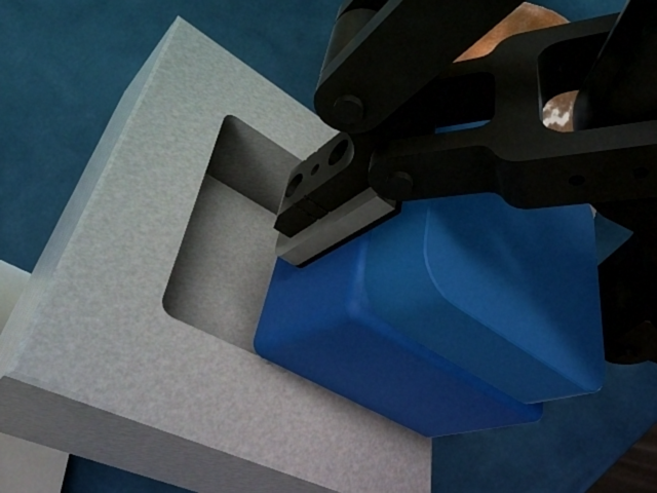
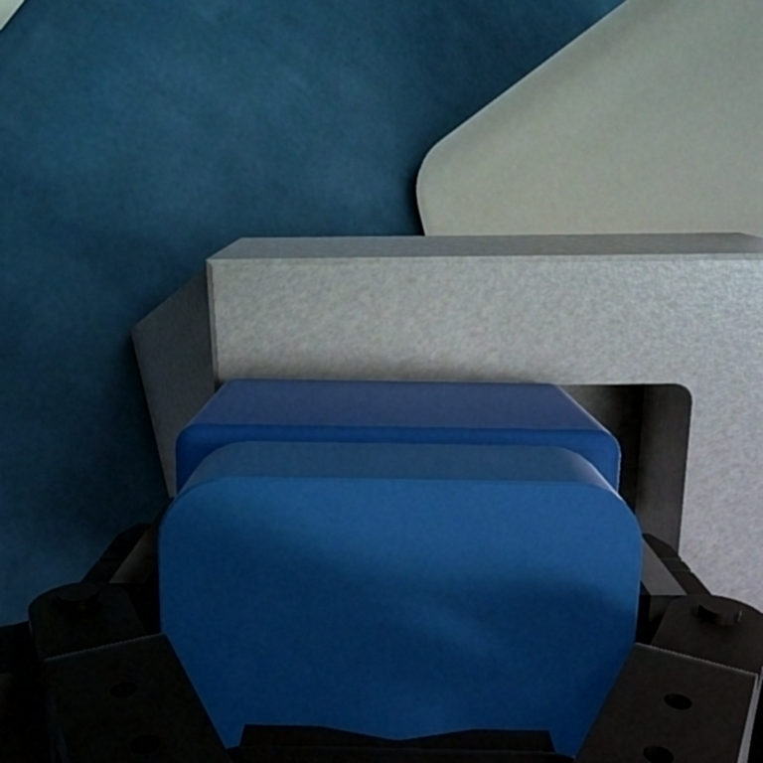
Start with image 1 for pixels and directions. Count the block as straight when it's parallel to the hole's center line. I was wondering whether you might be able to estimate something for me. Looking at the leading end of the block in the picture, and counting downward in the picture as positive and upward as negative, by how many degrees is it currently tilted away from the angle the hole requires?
-2.5°
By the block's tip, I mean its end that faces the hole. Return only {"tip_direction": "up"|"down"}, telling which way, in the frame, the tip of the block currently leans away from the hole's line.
{"tip_direction": "up"}
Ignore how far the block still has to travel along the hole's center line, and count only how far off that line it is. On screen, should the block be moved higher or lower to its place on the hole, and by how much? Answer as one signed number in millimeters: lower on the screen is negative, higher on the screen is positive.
+19.7 mm
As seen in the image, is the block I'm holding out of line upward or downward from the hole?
downward
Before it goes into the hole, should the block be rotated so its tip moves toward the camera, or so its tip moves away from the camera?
It should be rotated so its tip moves toward the camera.
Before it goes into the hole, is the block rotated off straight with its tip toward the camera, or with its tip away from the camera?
It's rotated with its tip away from the camera.
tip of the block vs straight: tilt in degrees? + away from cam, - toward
+3.2°
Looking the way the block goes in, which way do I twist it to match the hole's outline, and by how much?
Counterclockwise, 1.7°
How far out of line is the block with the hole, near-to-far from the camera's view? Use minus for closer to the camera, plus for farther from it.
+13.3 mm
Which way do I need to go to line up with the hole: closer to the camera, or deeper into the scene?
Closer to the camera.
